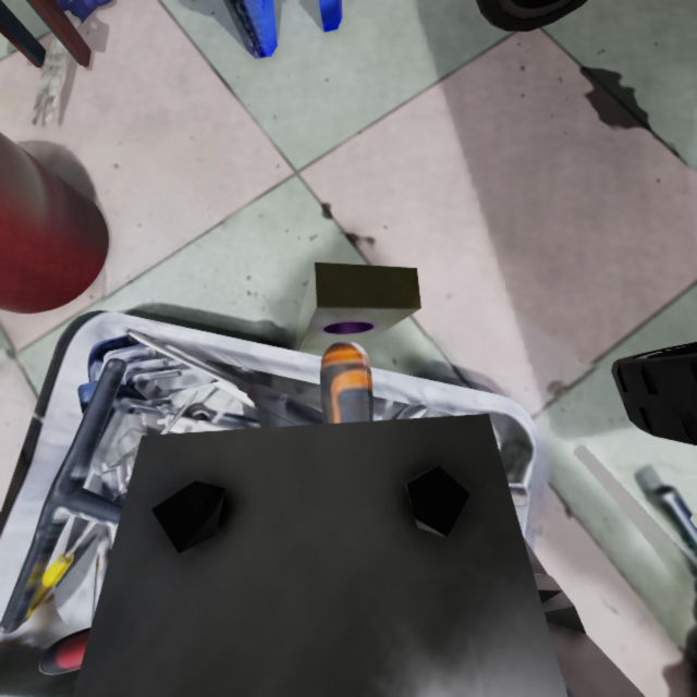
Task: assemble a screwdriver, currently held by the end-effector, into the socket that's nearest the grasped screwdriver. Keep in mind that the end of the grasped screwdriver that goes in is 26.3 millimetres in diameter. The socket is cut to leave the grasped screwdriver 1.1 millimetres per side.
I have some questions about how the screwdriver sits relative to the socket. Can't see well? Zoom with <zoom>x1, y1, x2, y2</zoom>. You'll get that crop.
<zoom>280, 270, 450, 440</zoom>
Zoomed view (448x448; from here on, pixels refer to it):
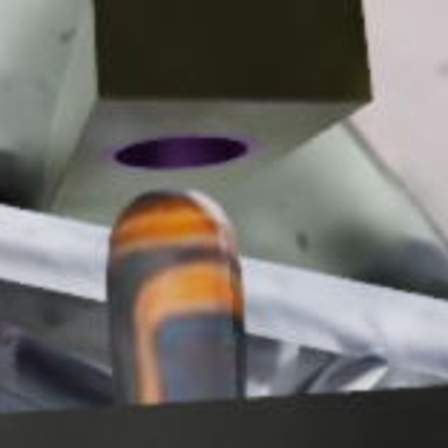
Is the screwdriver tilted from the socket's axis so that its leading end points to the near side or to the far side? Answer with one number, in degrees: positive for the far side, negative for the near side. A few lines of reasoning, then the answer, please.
If it were straight, the screwdriver would be seen about 80° from end-on
It's seen about 74° from end-on
Its rear end leans 80 - 74 = 6° to the near side, so its leading end points to the far side
Final answer: 6
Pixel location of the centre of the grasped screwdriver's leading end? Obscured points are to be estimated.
[169, 193]
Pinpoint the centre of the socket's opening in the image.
[181, 154]
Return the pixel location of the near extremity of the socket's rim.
[180, 137]
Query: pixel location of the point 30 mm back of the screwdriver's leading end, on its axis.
[177, 336]
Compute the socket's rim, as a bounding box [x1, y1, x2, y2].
[113, 136, 248, 168]
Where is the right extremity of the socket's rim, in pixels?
[248, 149]
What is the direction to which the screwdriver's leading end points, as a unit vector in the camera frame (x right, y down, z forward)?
[-0.06, -0.96, 0.26]
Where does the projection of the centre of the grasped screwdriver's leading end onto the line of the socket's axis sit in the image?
[183, 192]
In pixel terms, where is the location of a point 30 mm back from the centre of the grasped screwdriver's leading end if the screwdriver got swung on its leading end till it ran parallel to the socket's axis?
[177, 337]
